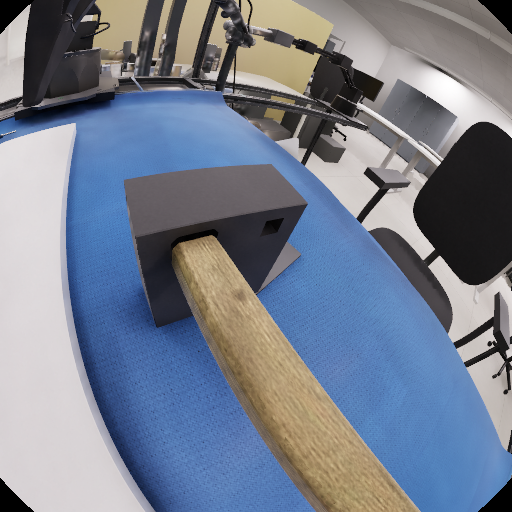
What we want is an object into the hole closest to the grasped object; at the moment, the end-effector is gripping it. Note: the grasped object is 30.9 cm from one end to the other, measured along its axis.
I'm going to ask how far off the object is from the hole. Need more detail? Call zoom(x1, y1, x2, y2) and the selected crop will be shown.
zoom(80, 150, 360, 430)
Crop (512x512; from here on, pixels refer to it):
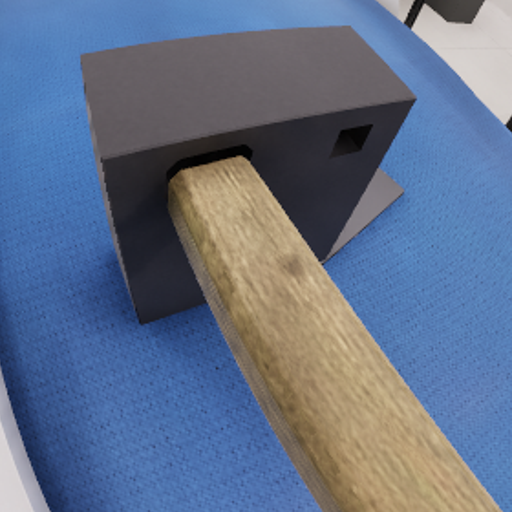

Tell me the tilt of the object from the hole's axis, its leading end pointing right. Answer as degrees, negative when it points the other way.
-3

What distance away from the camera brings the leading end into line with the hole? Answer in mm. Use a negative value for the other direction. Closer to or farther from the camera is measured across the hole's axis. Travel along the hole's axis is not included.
0.1

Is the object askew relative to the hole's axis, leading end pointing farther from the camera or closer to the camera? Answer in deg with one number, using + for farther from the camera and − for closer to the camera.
8

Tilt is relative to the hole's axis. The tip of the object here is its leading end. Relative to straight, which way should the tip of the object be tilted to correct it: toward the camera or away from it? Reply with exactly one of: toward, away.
toward

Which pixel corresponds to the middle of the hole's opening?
(208, 174)

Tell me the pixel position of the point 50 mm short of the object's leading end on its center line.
(346, 418)

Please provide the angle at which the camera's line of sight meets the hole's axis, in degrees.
55°

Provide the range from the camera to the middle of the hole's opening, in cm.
8.5 cm

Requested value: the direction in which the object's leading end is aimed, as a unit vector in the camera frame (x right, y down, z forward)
[-0.51, -0.67, 0.54]

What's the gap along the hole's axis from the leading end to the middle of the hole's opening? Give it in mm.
1.8 mm

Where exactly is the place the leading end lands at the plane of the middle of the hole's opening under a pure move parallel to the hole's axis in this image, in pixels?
(204, 176)

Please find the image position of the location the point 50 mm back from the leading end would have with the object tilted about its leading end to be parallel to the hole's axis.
(333, 427)
